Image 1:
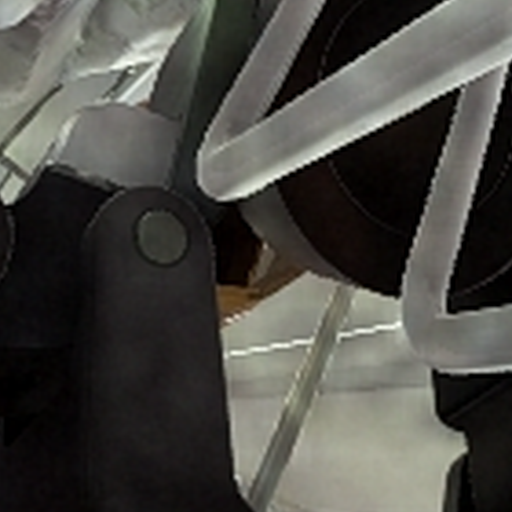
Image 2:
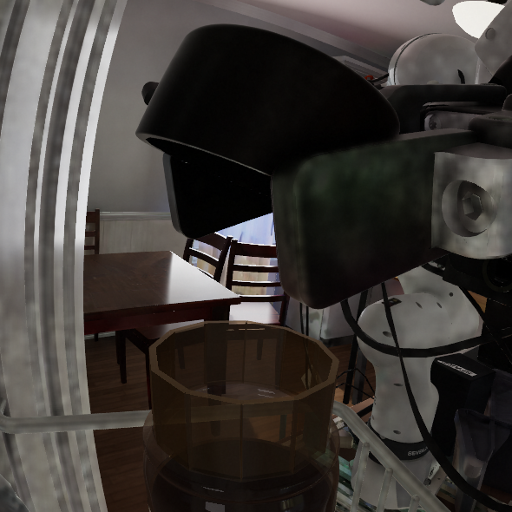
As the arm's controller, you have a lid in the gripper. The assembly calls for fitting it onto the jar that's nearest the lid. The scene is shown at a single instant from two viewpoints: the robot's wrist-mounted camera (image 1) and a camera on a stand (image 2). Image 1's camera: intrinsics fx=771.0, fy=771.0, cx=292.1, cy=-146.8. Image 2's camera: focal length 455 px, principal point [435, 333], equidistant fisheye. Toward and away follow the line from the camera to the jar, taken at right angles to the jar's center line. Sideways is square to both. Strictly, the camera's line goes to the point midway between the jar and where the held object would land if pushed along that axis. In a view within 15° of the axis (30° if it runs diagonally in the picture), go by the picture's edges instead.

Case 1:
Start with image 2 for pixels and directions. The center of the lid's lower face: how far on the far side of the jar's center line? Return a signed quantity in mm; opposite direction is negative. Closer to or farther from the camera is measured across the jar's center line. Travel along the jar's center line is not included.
+1.4

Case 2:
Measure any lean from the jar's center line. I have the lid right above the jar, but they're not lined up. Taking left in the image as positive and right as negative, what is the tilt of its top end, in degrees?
-14°

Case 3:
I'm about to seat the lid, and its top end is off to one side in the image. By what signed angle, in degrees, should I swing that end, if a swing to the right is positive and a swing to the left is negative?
-14°

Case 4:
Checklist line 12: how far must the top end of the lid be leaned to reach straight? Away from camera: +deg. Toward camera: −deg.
-8°

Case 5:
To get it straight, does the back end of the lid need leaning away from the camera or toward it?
Toward the camera

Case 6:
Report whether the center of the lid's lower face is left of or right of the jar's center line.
left

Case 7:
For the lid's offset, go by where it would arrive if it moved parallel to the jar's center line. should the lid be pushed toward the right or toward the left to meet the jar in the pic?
toward the right

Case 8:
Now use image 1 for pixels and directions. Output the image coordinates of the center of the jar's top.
[240, 173]

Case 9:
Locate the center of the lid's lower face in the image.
[357, 109]

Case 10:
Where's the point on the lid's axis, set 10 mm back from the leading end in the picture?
[392, 106]

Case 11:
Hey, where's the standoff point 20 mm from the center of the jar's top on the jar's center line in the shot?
[296, 141]

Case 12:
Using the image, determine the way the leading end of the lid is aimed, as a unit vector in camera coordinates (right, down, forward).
[-0.40, 0.32, 0.86]

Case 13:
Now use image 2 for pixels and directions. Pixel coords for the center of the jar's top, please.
[244, 354]

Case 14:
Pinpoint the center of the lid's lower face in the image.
[247, 179]

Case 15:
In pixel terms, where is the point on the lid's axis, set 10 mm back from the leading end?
[269, 129]

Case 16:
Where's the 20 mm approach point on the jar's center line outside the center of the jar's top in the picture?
[254, 253]

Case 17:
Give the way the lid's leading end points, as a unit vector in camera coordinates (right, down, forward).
[-0.38, 0.92, 0.08]

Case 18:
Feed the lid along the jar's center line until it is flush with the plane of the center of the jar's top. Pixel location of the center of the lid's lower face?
[228, 350]

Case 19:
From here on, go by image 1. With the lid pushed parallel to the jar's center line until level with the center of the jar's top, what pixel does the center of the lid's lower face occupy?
[257, 167]

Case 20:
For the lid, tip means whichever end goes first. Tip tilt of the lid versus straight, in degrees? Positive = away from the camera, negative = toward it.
+12°

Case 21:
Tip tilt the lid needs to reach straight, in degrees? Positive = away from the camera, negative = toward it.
-12°

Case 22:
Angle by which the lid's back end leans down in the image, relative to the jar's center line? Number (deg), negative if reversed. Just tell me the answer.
+11

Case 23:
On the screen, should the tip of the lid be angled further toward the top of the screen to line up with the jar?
No
